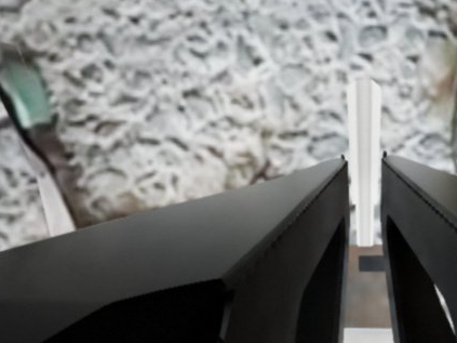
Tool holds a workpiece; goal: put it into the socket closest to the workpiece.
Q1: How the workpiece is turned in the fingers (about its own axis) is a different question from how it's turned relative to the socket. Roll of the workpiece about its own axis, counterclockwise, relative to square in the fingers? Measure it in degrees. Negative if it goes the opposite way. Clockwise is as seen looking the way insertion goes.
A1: 0.8
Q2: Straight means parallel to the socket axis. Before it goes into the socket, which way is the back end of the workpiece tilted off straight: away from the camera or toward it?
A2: The back end is tilted 2.9° toward the camera.
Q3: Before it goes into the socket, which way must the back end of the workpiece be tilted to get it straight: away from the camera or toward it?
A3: The back end must be tilted 2.9° away from the camera.
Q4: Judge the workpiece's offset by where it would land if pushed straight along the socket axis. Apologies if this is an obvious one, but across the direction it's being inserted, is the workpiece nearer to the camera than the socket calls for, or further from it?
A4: nearer
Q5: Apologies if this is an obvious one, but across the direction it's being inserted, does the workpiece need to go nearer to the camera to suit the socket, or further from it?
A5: further
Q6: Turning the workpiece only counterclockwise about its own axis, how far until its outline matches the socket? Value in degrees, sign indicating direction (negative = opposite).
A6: -0.1
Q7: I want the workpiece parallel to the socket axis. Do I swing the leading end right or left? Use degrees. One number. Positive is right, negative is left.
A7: 0.4
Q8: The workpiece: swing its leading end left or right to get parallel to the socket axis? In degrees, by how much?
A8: right, 0.4 degrees
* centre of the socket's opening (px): (373, 263)
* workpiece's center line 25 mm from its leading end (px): (364, 198)
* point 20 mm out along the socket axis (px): (373, 233)
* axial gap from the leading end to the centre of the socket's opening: 19 mm
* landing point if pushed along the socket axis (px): (365, 270)
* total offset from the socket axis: 4 mm
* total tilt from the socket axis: 2.9 degrees
